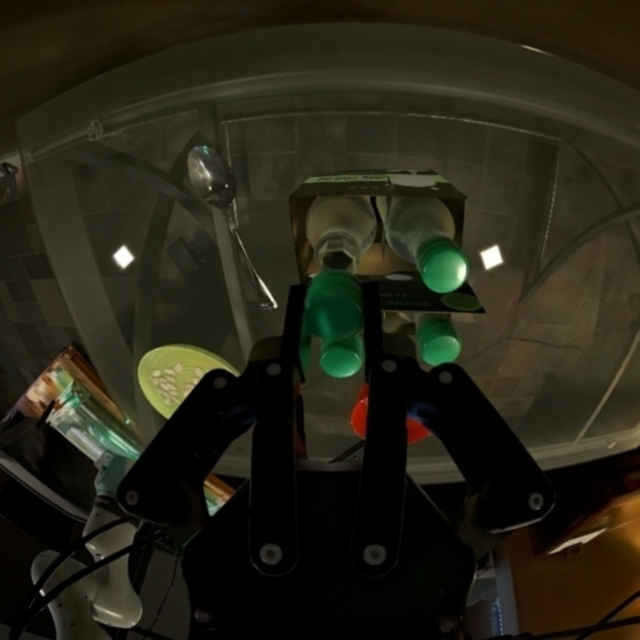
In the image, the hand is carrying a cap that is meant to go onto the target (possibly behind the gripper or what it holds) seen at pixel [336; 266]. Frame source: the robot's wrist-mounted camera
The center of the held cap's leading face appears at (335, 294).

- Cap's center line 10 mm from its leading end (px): (335, 307)
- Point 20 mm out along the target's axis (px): (335, 285)
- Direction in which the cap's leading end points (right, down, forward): [0.07, -0.61, 0.79]
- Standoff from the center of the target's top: 0.025 m
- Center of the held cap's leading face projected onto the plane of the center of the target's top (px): (337, 269)
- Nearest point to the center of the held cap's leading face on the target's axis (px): (334, 290)
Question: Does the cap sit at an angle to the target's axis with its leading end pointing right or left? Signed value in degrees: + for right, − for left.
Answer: -1
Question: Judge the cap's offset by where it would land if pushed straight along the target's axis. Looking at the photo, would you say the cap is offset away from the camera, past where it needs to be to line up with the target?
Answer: Yes
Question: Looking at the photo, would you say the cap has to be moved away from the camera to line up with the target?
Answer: No
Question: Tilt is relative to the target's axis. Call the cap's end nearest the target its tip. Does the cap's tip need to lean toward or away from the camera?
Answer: It needs to lean away from the camera.
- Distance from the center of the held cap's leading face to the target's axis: 0.002 m
